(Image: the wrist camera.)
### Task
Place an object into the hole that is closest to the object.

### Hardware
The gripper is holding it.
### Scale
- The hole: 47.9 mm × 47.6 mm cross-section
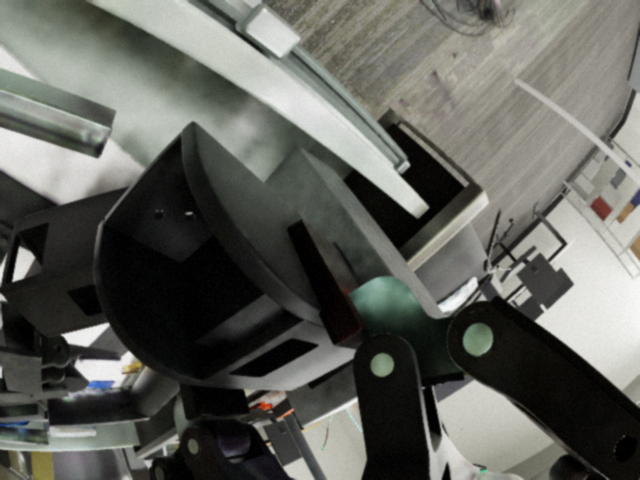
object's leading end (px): (315, 319)
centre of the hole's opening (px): (322, 317)
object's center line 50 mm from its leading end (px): (229, 283)
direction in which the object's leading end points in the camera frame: [0.47, 0.41, 0.78]
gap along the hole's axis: 6.7 mm
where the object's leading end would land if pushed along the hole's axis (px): (324, 319)
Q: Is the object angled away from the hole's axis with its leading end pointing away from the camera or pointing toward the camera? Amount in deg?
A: away, 7.9°
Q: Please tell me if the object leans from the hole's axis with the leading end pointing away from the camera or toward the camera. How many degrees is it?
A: away, 7.9°
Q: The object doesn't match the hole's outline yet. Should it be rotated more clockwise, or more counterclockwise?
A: It should be rotated more counterclockwise.
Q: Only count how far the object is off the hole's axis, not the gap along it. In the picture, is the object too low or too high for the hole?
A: It's too low in the picture.
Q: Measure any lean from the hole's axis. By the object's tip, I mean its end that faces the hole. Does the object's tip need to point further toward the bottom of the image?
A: No
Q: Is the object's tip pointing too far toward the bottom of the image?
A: Yes
